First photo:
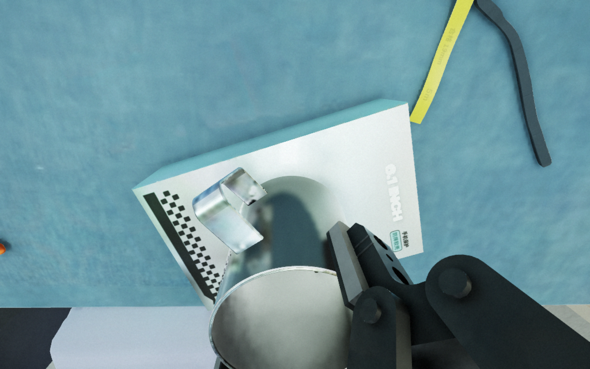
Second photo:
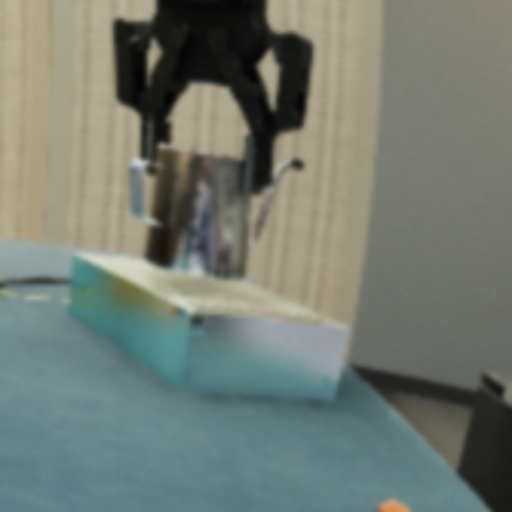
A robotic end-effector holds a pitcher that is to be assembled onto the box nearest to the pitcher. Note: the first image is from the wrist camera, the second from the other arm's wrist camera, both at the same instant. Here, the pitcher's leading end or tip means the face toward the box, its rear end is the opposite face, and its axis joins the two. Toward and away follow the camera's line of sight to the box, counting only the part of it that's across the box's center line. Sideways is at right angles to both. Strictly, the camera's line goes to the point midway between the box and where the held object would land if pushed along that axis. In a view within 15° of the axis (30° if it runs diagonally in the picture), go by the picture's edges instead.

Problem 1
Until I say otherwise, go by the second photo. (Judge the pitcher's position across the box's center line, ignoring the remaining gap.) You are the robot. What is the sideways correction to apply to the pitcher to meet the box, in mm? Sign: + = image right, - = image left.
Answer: +6.3 mm
